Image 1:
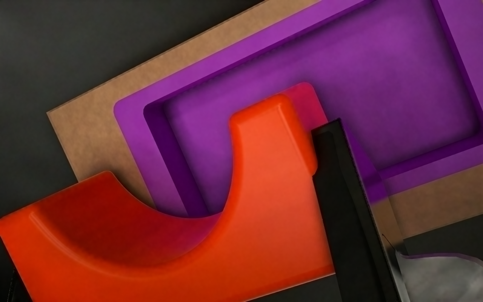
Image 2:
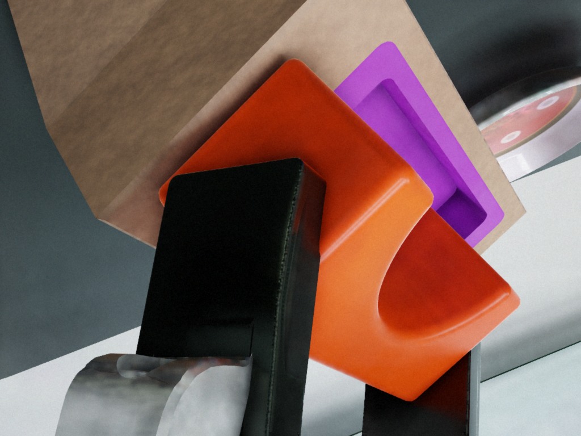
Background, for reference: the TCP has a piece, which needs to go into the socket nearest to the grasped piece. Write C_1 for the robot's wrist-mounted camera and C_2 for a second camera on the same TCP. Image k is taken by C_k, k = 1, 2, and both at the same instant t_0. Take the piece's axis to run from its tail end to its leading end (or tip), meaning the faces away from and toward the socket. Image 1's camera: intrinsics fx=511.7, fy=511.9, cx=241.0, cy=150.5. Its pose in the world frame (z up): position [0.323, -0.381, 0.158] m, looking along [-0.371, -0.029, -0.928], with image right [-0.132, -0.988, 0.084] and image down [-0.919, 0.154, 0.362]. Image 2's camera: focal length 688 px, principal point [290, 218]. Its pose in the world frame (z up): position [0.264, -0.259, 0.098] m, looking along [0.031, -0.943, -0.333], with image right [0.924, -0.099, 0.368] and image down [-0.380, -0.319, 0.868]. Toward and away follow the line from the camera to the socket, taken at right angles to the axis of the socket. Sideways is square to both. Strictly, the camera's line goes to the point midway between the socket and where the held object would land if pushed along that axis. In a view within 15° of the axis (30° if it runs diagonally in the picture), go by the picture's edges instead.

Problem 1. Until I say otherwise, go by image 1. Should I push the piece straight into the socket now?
Not yet. Move the piece 19.5 mm right and 16.8 mm up in the image. Then push it straight in.
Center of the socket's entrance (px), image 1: [301, 122]
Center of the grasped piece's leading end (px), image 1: [212, 195]
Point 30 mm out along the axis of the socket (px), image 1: [272, 147]
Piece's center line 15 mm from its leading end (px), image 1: [187, 216]
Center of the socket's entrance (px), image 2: [387, 216]
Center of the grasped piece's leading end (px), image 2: [314, 200]
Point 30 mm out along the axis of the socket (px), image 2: [484, 316]
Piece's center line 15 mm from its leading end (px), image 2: [360, 255]
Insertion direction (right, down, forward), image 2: [-0.51, -0.62, 0.60]
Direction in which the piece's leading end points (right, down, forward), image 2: [-0.50, -0.63, 0.60]
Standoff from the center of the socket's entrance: 2.0 mm
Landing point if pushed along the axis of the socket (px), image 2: [308, 194]
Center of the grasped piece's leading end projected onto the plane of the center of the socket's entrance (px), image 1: [214, 193]
